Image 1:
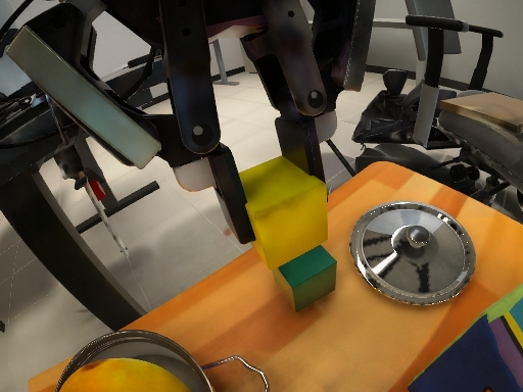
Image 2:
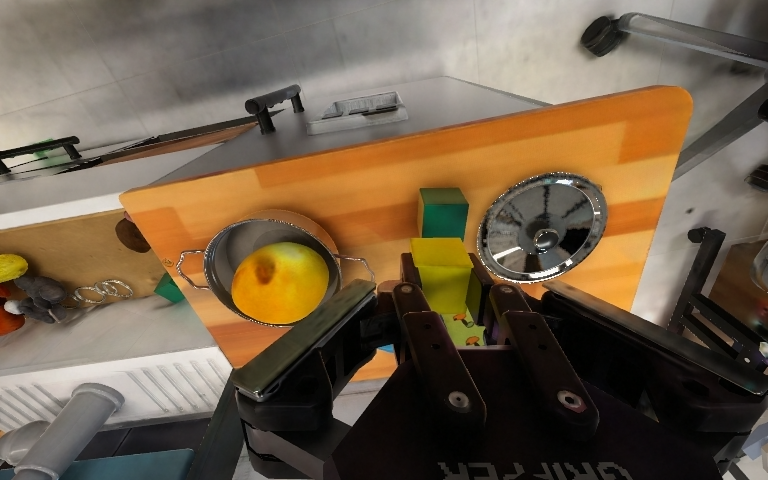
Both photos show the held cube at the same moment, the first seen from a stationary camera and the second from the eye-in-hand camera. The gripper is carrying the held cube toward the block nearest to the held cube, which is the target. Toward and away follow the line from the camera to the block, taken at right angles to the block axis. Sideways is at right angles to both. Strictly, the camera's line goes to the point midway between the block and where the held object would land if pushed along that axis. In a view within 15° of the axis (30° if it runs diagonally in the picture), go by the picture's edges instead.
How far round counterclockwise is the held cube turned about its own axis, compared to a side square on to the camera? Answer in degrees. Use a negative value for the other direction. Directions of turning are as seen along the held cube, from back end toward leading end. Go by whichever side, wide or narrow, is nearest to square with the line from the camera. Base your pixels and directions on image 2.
-17

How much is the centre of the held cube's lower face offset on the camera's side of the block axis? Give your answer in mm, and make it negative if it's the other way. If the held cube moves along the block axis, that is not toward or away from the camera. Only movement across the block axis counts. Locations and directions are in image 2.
-2

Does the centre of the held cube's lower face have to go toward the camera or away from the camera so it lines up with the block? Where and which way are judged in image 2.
toward

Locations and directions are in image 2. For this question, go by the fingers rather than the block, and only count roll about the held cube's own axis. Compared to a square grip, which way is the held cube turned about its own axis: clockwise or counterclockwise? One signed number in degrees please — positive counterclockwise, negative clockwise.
1

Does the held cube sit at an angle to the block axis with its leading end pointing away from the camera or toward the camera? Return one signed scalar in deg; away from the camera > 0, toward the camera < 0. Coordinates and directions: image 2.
1
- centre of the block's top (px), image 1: (301, 257)
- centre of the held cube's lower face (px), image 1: (282, 234)
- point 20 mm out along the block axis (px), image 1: (298, 232)
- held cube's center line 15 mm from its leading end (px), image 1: (277, 208)
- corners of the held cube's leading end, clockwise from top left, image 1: (240, 228), (291, 204), (329, 240), (270, 272)
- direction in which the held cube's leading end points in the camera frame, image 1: [0.19, 0.80, 0.57]
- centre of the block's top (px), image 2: (444, 224)
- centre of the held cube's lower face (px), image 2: (433, 260)
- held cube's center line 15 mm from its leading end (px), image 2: (437, 275)
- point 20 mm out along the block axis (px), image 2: (450, 240)
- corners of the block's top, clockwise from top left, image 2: (423, 204), (470, 203), (463, 243), (421, 244)
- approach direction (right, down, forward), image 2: [-0.01, -0.51, 0.86]
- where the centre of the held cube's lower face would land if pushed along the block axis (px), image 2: (426, 233)
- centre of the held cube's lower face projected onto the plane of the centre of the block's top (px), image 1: (289, 275)

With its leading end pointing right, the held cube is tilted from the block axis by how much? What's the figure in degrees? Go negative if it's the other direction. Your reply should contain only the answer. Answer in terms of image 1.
1

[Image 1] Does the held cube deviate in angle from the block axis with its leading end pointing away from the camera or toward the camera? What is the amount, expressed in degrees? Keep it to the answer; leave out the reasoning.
1 degree toward

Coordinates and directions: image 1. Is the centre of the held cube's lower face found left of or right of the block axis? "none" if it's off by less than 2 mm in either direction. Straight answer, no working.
left

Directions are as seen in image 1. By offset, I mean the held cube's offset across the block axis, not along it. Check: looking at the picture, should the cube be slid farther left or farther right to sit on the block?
Farther right
